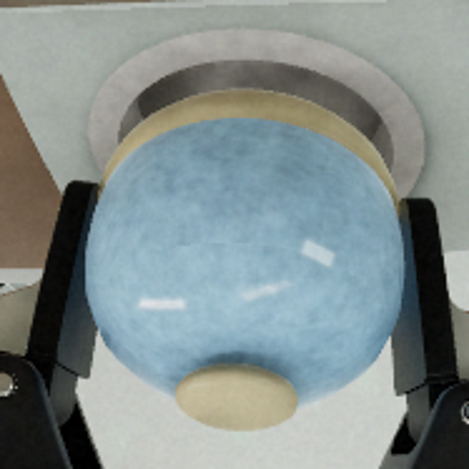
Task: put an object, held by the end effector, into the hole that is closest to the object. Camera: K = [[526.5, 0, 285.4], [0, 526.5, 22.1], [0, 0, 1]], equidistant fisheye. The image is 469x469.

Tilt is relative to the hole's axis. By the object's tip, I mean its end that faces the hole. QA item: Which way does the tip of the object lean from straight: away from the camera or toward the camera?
The tip leans 15° away from the camera.
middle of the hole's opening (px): (254, 166)
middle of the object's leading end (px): (249, 209)
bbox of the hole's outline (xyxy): [118, 59, 392, 238]
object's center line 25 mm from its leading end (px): (243, 292)
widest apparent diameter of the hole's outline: 276 px
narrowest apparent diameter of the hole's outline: 177 px
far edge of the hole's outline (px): (248, 237)
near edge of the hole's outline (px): (263, 60)
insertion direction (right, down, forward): [0.02, -0.58, 0.82]
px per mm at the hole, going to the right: 4.2
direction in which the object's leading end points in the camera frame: [-0.01, -0.34, 0.94]
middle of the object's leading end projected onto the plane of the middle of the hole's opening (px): (252, 166)
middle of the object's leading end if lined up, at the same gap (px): (250, 209)
